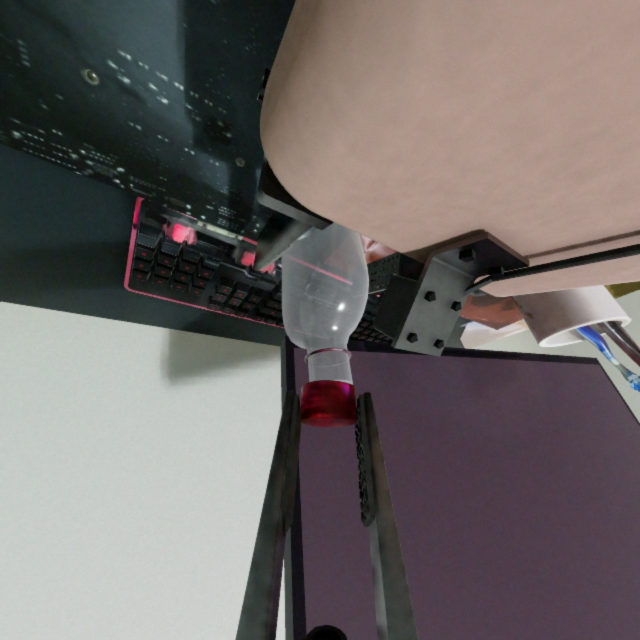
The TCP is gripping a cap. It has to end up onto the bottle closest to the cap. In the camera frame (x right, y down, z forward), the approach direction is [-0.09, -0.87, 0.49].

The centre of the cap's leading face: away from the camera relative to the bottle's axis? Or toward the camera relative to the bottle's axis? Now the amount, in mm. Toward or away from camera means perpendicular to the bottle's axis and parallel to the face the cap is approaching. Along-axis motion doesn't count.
Hard to tell from this view: probably between 7.0 mm toward and 2.0 mm away. A closer look or another angle would help.
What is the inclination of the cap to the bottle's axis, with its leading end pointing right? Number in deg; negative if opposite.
6
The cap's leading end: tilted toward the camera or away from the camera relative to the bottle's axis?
Away
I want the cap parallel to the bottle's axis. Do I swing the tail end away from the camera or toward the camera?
Away
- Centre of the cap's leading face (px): (328, 388)
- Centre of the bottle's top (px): (331, 386)
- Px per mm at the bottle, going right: 1.7
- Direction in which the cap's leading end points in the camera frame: [0.01, -0.85, 0.52]
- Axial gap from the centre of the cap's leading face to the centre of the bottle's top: 2.6 mm
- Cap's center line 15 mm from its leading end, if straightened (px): (331, 417)
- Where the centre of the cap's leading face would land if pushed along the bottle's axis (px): (327, 384)
